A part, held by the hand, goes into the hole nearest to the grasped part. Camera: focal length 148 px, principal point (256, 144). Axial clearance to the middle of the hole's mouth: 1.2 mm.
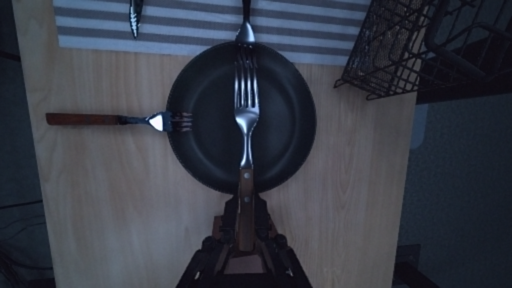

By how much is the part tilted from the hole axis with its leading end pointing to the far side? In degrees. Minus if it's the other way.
0
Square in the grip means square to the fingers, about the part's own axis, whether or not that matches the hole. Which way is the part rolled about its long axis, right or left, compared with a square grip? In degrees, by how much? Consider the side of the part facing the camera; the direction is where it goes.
5° left
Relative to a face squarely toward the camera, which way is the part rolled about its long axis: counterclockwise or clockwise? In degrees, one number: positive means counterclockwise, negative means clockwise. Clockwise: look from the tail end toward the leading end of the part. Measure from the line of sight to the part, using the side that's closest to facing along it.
-6
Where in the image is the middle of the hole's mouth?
(247, 246)
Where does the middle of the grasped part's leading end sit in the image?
(246, 248)
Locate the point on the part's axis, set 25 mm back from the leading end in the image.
(246, 228)
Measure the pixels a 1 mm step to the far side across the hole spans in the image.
0.7
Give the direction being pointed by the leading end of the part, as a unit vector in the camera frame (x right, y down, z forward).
[-0.01, 0.99, 0.12]
